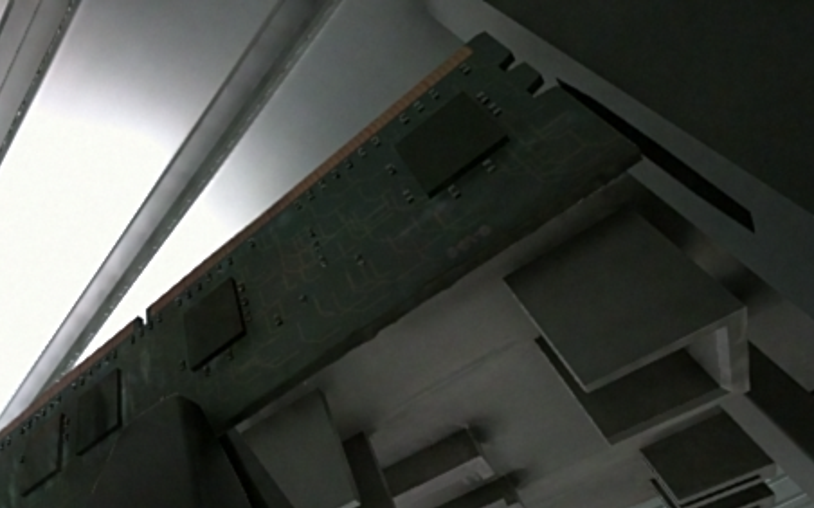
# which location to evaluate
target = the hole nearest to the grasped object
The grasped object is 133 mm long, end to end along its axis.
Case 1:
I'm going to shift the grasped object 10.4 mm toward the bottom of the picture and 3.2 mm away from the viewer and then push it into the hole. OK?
Yes. It's already straight, so go ahead.
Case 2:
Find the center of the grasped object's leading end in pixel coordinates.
(550, 82)
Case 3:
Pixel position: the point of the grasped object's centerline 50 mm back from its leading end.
(203, 344)
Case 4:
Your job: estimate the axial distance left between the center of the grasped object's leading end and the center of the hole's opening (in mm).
3.9 mm
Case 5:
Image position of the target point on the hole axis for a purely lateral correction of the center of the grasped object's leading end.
(602, 165)
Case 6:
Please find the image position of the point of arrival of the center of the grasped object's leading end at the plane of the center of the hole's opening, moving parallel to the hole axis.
(586, 54)
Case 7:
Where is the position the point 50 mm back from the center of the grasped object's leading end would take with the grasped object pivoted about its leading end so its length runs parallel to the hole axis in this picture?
(205, 349)
